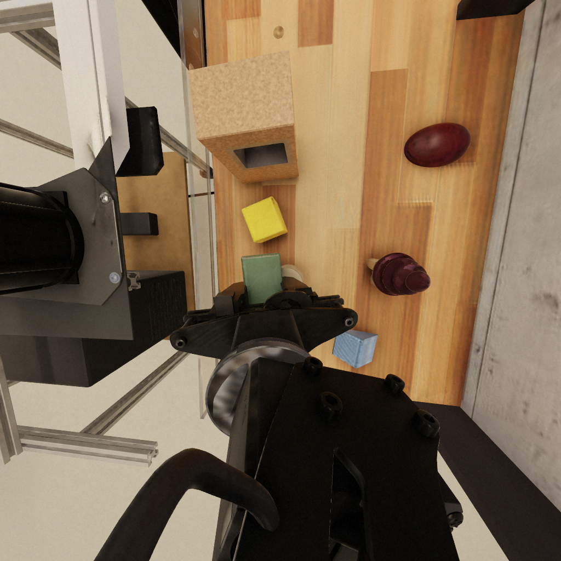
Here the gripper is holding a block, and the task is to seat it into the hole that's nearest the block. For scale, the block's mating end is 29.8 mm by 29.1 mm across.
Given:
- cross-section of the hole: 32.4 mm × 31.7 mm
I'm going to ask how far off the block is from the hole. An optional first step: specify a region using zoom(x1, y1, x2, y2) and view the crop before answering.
zoom(110, 110, 360, 360)
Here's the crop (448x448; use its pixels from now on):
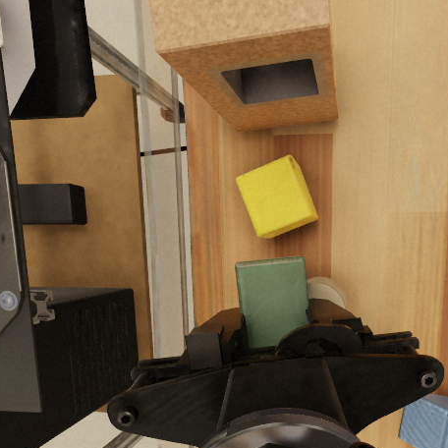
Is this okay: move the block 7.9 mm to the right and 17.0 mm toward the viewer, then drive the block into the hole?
No. Roll the block 9.2 degrees anticlockwise, as seen from its tail end. Then make that move, and slide it straight in.
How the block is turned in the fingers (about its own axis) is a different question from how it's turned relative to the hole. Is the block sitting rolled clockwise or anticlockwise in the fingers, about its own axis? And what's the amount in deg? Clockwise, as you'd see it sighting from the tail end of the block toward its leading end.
anticlockwise, 1.9 degrees
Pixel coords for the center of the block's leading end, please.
(271, 258)
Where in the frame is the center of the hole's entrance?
(273, 84)
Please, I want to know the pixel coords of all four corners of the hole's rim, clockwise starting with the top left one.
(219, 71), (311, 58), (319, 94), (244, 104)
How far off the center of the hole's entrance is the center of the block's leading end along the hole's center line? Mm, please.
66.5 mm
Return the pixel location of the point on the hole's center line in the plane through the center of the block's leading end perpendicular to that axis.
(289, 257)
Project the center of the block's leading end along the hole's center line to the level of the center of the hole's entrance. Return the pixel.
(255, 102)
